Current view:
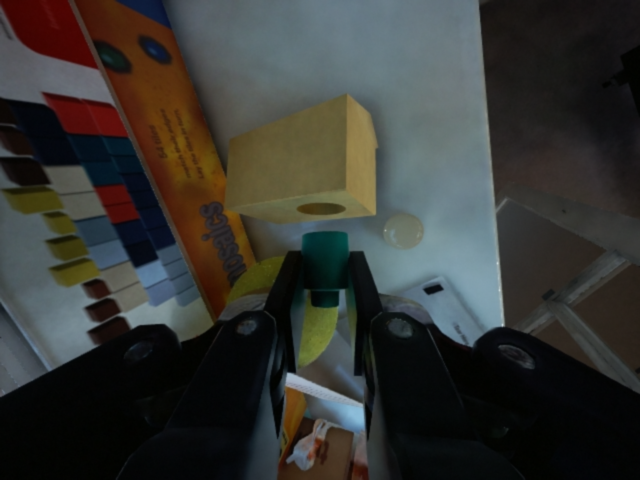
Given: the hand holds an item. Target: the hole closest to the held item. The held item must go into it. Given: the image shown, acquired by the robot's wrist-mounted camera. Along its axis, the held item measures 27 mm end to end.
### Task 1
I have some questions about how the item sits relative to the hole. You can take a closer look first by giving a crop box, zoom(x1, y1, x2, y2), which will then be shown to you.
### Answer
zoom(220, 150, 400, 330)
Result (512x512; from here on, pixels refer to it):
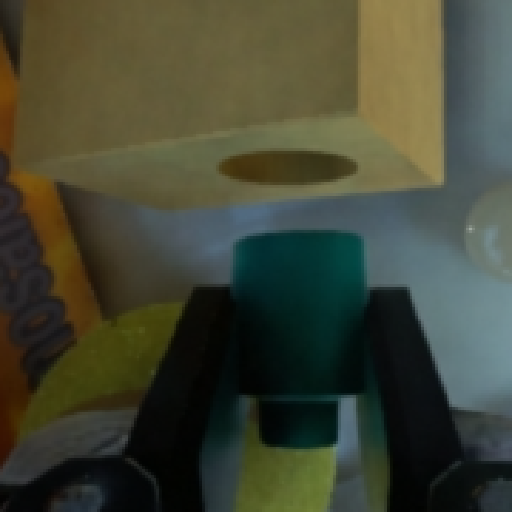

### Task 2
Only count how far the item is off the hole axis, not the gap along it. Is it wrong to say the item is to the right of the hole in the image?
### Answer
No

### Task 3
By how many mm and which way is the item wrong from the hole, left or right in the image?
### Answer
2 mm right

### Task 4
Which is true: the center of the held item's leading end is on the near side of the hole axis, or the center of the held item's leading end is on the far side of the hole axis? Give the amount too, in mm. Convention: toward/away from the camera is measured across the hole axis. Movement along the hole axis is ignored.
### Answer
near side, 2 mm
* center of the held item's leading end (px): (298, 239)
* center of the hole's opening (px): (286, 169)
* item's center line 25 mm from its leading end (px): (298, 425)
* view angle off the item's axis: 81°
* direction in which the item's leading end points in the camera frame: [0.00, -0.99, 0.12]
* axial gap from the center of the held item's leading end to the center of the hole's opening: 10 mm
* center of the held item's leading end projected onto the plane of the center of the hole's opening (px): (299, 166)
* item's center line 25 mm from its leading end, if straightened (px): (294, 425)
